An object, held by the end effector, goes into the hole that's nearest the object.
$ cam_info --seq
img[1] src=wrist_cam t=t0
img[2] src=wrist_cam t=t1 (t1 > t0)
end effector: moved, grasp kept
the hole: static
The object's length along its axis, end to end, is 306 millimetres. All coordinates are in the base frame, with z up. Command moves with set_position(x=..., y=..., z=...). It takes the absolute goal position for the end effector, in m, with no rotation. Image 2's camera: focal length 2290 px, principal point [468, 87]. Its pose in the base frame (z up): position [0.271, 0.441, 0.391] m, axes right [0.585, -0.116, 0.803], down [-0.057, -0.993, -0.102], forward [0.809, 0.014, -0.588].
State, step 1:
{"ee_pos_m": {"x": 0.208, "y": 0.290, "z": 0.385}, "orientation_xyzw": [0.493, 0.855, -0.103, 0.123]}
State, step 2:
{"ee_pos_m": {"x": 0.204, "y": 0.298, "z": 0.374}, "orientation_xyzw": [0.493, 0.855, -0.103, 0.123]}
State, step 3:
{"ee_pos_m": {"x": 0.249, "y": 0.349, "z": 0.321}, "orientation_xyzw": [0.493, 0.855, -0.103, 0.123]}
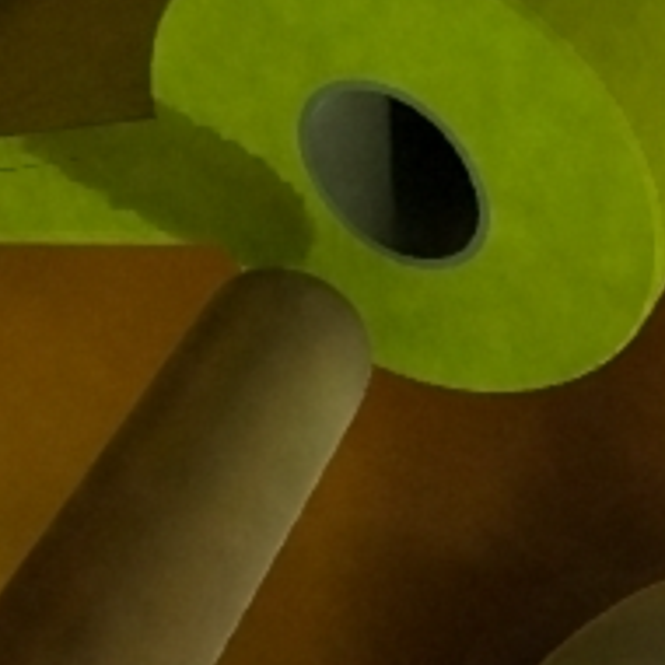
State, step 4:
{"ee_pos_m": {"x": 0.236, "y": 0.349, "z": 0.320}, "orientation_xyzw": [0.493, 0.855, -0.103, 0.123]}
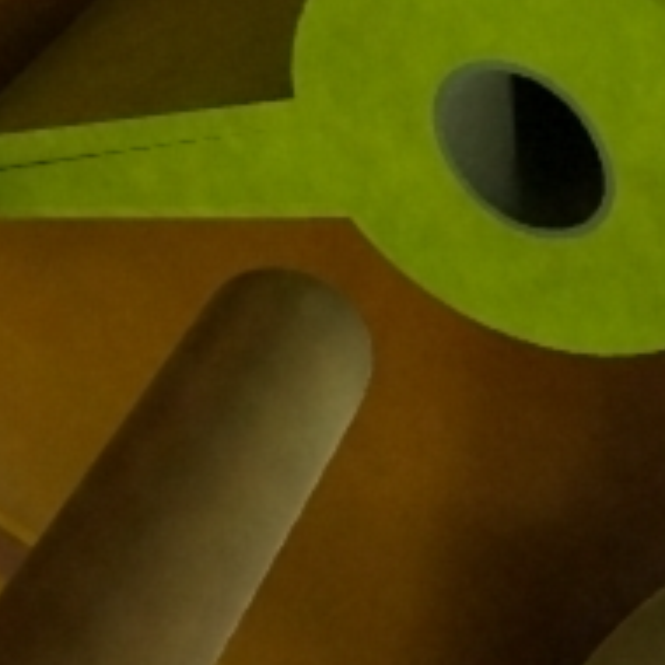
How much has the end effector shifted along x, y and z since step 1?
{"x": 0.028, "y": 0.059, "z": -0.065}
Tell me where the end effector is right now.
{"x": 0.236, "y": 0.349, "z": 0.320}
